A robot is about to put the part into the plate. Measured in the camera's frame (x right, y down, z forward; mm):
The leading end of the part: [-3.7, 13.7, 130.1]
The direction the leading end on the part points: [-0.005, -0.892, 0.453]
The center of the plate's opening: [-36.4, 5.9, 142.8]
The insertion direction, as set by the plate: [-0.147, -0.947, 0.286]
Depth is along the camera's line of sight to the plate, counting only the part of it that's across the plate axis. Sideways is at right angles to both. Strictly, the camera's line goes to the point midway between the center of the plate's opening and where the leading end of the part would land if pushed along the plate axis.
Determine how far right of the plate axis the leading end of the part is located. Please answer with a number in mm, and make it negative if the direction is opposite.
29
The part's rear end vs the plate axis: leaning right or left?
left
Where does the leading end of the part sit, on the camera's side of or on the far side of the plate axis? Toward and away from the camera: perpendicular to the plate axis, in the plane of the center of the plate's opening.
camera's side
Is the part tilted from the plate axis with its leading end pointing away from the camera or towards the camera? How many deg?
9° away
